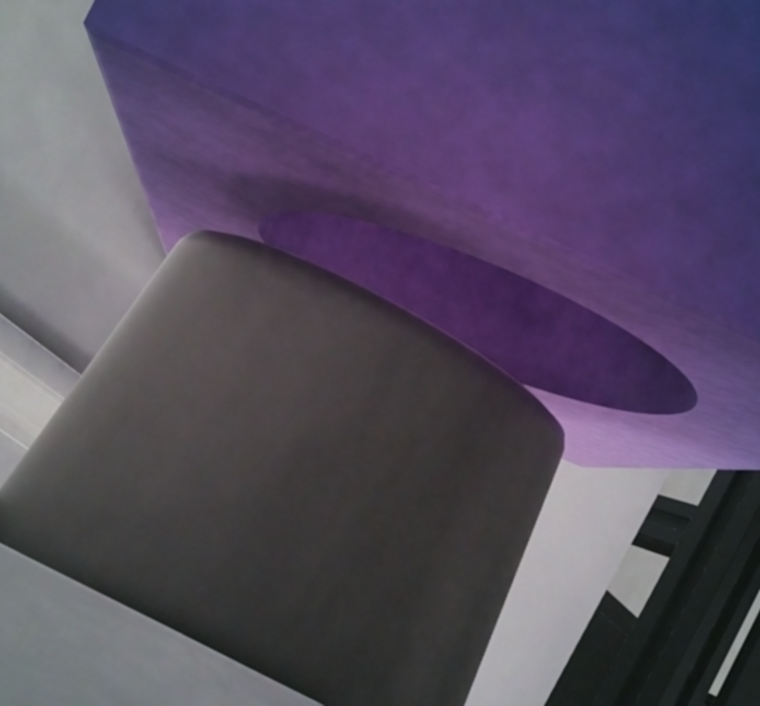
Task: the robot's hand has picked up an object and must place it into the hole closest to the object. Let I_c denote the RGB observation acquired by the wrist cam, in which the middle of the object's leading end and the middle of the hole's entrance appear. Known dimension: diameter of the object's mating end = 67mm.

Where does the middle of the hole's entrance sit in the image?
[469, 321]
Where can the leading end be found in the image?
[377, 336]
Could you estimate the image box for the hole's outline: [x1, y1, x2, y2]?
[257, 210, 697, 414]
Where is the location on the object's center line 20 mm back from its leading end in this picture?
[309, 459]
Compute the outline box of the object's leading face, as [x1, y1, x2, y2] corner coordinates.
[191, 223, 569, 437]
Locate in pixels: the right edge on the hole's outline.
[684, 412]
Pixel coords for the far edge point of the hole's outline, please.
[447, 355]
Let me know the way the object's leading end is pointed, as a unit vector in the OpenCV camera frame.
[0.47, -0.87, 0.15]
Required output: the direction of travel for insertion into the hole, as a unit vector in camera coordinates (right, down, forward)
[0.39, -0.91, 0.15]
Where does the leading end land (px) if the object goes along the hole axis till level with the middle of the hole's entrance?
[404, 272]
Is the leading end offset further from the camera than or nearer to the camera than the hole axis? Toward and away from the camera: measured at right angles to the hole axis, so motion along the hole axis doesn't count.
nearer
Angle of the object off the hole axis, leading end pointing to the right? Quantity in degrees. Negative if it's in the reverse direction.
5
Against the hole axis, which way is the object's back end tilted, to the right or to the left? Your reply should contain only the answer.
left
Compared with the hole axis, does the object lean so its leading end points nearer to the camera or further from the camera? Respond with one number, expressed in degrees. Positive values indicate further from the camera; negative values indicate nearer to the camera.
0
